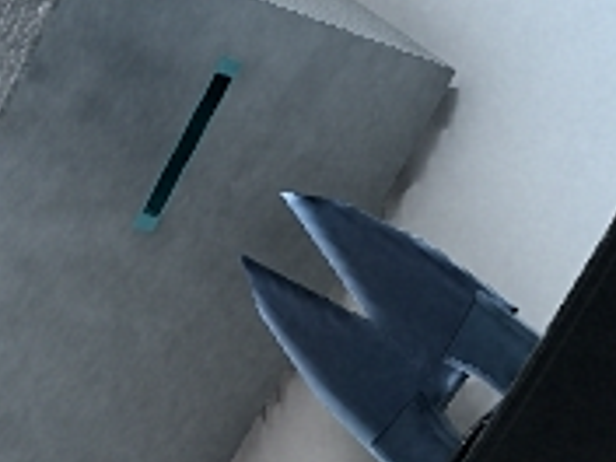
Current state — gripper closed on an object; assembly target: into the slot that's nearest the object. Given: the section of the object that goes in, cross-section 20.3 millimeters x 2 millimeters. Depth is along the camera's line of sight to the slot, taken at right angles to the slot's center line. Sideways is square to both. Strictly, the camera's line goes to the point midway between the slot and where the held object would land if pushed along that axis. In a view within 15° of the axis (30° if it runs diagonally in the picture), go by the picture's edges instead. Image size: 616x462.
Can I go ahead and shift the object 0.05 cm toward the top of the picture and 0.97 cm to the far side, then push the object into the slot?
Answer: No. That move goes the wrong way. Roll the object 7° counterclockwise, as seen from its back end. Shift the object 0.05 cm toward the top of the picture and 0.97 cm to the near side. Then slide it straight in.
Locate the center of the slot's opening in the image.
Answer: (186,146)
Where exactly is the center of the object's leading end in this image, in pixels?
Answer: (263,223)
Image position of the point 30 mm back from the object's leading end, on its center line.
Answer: (418,359)
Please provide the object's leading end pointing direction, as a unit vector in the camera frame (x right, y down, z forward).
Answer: [-0.67, -0.45, 0.59]
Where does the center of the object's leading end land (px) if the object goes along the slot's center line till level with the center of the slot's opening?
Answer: (219,182)
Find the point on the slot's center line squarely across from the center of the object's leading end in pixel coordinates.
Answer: (230,187)
